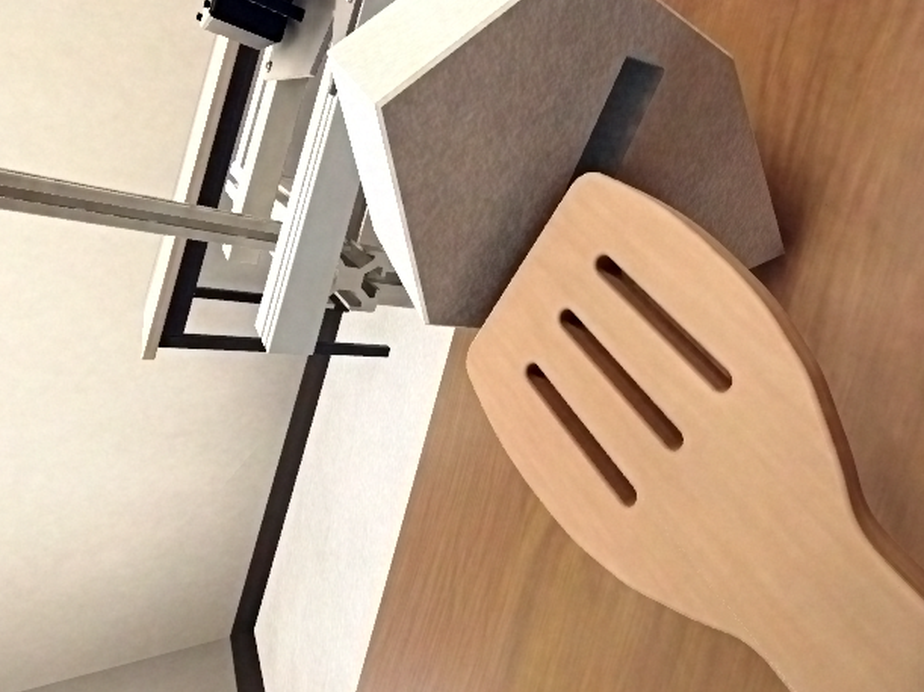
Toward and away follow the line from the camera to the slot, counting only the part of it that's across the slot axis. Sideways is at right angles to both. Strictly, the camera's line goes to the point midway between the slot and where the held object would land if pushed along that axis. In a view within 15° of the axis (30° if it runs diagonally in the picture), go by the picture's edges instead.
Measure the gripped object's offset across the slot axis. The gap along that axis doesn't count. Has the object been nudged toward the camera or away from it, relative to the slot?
Toward it
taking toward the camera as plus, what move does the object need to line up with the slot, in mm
-1.0 mm
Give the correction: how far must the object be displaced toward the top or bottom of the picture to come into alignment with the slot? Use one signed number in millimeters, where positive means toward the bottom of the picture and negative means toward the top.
-16.4 mm
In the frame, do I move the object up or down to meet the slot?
up
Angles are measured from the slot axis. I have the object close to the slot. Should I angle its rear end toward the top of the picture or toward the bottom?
Top
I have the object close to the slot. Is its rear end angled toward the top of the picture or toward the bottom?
Bottom
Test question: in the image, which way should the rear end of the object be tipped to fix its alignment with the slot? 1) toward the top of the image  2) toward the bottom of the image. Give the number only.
1
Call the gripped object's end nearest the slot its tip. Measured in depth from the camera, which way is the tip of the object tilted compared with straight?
Toward the camera
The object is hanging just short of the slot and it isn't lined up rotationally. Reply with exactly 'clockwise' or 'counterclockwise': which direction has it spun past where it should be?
clockwise
